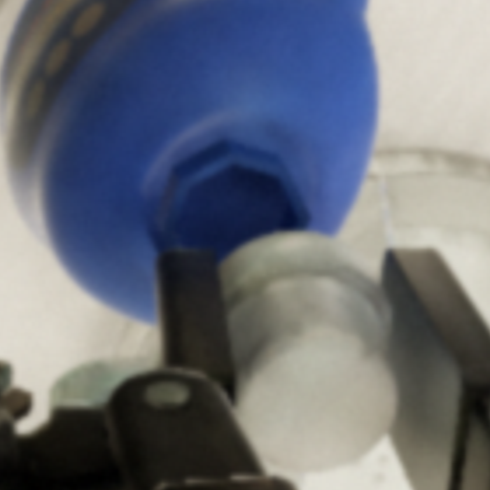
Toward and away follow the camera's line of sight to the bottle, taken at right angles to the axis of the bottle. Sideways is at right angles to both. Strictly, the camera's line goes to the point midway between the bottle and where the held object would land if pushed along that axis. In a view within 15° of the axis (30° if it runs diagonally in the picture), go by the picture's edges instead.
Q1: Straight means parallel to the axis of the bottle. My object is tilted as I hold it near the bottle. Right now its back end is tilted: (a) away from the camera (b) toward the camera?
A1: a
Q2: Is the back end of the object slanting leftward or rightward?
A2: It slants leftward.
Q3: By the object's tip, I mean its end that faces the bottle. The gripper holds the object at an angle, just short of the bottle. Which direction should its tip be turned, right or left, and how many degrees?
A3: Left, 6 degrees
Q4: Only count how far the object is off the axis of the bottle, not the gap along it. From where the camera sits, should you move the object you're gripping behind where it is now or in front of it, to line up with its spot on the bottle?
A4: In front
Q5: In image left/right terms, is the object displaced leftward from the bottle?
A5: No
